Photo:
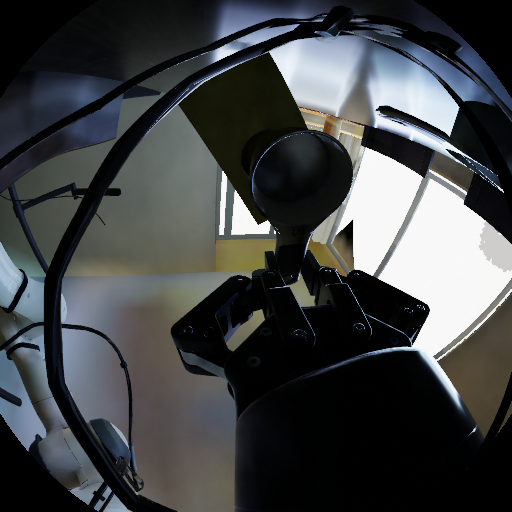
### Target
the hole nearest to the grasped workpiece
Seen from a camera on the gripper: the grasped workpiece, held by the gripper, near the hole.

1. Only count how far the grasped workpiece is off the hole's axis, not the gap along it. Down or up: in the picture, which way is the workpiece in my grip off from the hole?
up
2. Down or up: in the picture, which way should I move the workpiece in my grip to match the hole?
down
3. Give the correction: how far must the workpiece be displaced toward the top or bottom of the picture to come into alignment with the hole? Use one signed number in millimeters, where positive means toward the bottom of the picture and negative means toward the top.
+12.1 mm
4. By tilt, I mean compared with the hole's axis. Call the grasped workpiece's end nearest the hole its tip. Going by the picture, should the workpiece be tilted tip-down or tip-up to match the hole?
tip-down
